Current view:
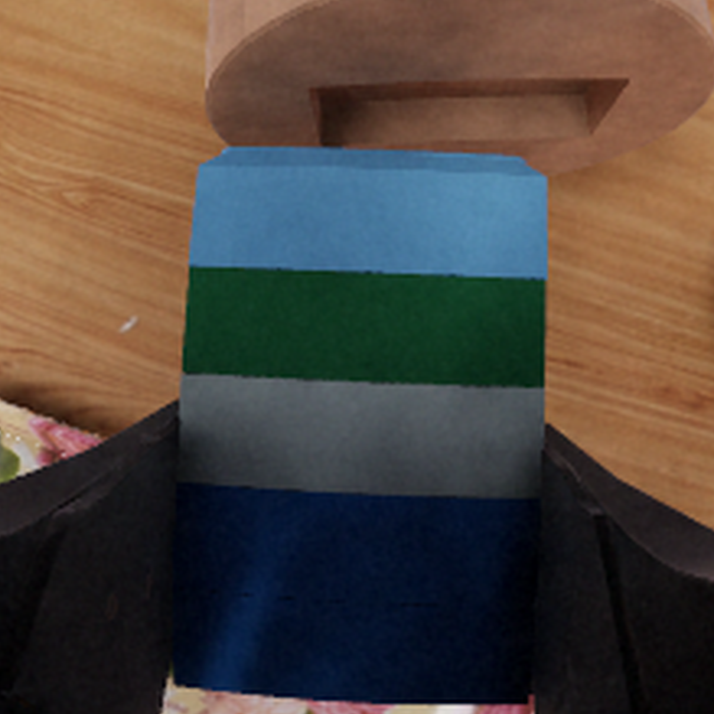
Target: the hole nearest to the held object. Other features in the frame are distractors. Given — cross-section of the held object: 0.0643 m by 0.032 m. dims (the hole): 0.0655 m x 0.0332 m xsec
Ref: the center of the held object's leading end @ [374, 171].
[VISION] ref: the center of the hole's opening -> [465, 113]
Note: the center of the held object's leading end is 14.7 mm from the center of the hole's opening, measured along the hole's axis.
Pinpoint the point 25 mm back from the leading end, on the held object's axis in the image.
[368, 293]

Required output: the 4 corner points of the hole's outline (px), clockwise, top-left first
[307, 87], [631, 79], [589, 137], [321, 147]

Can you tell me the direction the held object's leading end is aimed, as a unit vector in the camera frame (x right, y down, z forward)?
[0.04, -0.99, 0.17]

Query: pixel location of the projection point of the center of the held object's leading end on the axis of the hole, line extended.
[471, 176]

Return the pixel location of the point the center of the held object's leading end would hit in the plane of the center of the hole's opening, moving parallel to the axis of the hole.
[370, 105]

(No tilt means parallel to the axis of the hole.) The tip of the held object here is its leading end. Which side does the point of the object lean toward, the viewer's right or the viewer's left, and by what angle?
The viewer's right, 5°

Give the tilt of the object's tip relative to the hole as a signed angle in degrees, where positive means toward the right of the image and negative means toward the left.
+5°

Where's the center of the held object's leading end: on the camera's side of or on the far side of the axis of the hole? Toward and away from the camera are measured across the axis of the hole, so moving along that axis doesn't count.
camera's side

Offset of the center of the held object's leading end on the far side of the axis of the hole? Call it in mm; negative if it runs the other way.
-8

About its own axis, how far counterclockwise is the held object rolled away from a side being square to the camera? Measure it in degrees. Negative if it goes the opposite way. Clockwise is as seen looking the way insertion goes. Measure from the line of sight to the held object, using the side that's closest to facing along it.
+2

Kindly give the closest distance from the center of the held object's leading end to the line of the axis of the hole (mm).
21
